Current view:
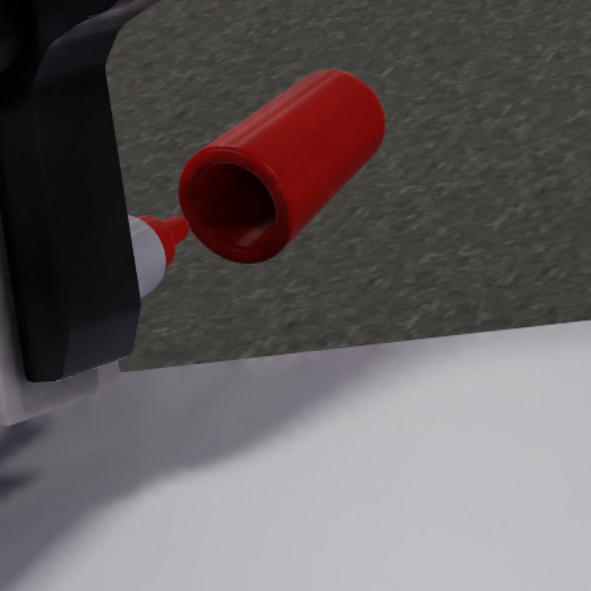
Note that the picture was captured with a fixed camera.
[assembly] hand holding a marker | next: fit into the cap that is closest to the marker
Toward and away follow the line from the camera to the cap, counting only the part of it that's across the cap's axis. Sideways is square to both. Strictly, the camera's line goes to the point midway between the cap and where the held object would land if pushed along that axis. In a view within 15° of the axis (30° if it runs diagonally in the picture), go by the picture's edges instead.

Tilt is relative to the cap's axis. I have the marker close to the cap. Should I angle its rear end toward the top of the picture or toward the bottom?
Bottom
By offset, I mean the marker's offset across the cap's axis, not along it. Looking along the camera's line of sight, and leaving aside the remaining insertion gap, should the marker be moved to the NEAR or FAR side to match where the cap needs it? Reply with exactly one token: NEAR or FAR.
FAR
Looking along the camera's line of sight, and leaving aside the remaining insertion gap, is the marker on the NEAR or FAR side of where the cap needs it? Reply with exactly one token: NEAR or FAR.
NEAR
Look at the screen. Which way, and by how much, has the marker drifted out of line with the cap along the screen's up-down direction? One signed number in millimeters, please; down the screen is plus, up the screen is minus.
-2 mm
